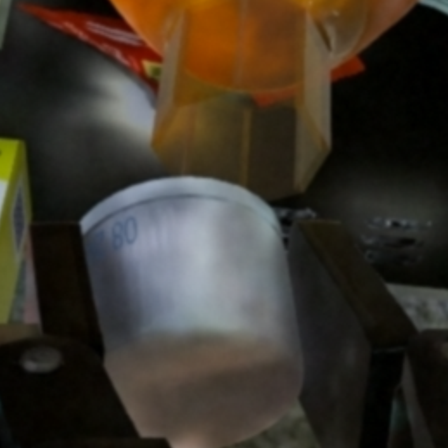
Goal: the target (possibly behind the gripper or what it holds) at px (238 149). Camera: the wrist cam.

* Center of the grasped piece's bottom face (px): (175, 250)
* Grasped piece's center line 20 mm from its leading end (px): (188, 367)
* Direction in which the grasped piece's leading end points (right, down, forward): [-0.03, -0.68, 0.74]
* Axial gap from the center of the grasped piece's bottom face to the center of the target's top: 12.0 mm
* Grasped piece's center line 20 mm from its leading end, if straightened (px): (163, 368)
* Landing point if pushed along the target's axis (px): (181, 188)
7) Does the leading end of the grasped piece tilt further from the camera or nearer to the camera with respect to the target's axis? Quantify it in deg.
Further, 1.4°
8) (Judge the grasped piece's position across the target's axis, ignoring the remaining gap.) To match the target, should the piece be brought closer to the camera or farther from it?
Closer
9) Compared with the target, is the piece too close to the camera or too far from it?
Too far
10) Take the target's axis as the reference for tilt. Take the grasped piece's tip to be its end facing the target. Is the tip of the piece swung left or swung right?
It's swung left.
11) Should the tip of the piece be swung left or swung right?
It should be swung right.
